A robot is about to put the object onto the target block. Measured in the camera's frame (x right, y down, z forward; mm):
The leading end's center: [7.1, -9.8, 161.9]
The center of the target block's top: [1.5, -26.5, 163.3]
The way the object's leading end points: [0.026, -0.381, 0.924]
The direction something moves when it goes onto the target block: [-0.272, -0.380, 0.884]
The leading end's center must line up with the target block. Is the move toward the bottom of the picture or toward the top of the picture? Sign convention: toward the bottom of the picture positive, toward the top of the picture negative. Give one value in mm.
-14.7
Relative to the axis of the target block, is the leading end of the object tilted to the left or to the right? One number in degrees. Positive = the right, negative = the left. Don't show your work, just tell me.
+17
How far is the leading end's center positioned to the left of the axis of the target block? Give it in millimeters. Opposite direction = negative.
-3.3
